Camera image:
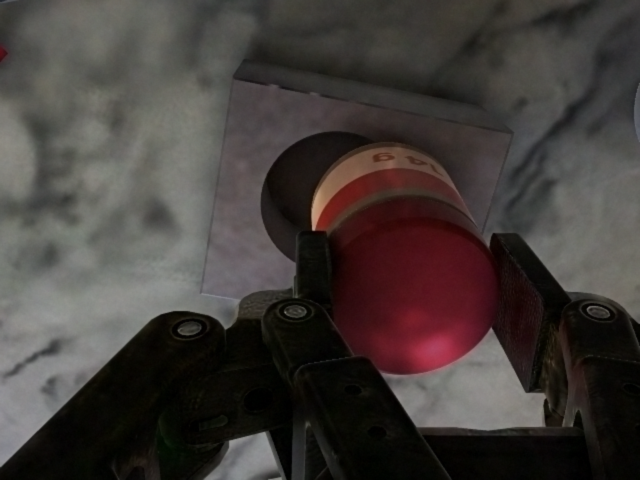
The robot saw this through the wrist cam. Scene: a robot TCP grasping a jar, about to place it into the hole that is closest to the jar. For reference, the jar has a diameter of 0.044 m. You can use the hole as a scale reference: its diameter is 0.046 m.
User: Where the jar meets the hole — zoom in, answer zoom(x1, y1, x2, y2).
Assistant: zoom(250, 40, 620, 410)
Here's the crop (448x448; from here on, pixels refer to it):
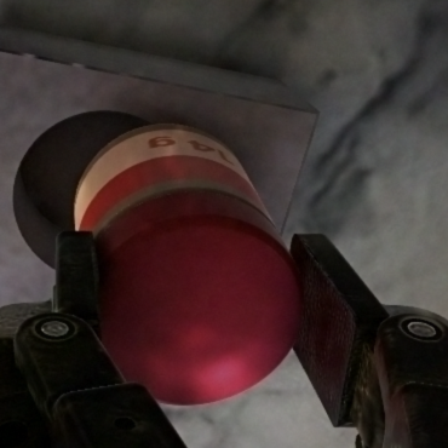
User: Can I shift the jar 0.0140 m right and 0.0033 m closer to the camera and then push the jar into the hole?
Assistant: Not yet. That move goes the wrong way. Tilt the jar's rear end 6° closer to the camera, pivoting on its leading end. Shift the jar 0.0140 m left and 0.0033 m closer to the camera. Then guide it straight in.
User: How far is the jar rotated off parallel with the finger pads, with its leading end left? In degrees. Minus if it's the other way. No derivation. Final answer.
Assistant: 0
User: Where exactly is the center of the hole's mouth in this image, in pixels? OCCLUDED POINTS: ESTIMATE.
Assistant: [103, 199]
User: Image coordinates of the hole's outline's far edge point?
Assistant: [121, 280]
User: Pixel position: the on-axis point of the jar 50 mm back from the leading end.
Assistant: [191, 310]
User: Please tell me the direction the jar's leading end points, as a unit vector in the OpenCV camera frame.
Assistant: [-0.04, -0.46, 0.89]
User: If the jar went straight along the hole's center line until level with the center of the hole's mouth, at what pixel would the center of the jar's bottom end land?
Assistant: [159, 199]
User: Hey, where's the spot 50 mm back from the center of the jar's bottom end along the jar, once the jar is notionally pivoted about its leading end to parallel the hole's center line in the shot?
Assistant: [187, 288]
